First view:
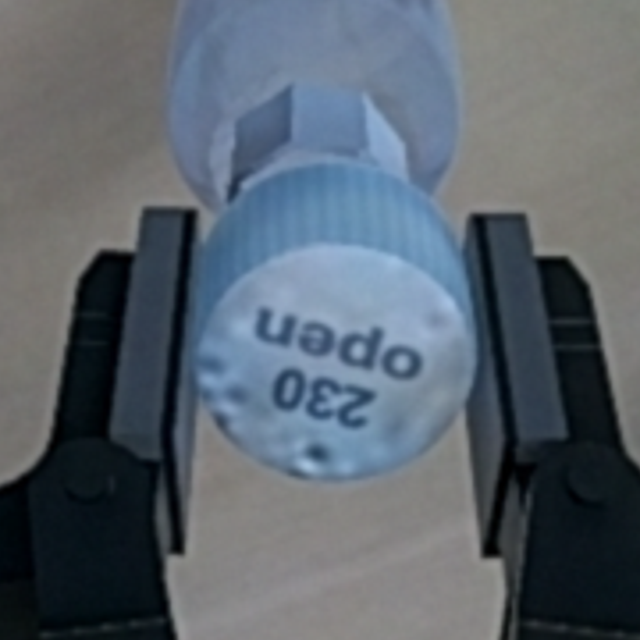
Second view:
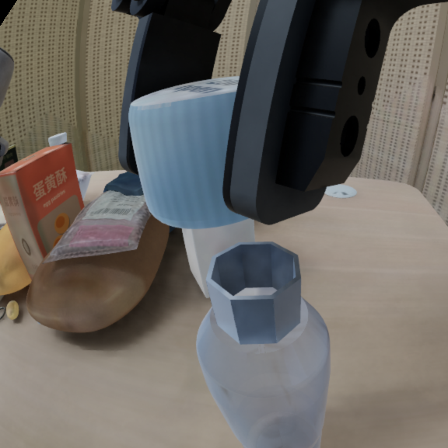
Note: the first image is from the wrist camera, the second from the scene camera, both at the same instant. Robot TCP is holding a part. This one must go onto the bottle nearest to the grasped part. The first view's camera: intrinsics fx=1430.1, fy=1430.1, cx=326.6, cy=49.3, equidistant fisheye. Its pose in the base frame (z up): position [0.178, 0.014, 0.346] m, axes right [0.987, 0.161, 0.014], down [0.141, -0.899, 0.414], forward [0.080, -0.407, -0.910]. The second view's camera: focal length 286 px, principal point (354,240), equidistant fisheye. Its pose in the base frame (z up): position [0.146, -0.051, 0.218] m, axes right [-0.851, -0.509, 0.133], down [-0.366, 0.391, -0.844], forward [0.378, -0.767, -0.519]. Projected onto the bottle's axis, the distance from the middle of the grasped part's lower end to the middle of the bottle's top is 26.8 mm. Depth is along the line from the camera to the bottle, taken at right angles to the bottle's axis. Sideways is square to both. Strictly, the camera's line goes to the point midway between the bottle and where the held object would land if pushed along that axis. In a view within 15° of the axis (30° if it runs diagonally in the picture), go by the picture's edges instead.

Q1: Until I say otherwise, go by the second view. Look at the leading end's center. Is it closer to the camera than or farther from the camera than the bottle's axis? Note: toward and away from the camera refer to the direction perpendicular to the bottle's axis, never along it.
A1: Closer
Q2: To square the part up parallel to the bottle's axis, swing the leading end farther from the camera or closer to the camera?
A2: Closer
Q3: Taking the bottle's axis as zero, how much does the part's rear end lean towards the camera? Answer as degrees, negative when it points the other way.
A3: 5
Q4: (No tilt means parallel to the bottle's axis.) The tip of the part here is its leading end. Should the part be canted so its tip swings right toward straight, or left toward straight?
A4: Left
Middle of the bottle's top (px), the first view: (315,224)
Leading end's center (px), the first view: (331,281)
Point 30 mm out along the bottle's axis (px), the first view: (317,346)
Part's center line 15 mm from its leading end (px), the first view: (333,338)
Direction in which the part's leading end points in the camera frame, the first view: [-0.02, -0.30, 0.95]
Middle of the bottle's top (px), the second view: (253,267)
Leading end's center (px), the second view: (220,185)
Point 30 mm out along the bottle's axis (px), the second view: (248,164)
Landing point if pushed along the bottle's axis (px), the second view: (231,279)
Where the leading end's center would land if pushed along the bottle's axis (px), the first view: (328,177)
